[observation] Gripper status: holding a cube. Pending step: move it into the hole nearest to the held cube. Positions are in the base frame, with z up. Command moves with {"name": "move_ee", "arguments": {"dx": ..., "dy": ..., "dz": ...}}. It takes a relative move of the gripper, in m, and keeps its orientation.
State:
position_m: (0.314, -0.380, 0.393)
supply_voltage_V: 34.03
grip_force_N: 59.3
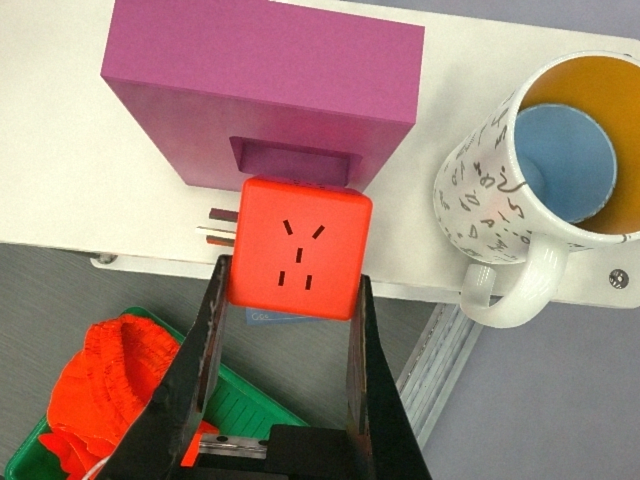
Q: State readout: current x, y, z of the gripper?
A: (0.314, -0.380, 0.393)
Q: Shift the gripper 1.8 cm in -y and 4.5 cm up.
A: {"name": "move_ee", "arguments": {"dx": 0.000, "dy": -0.018, "dz": 0.045}}
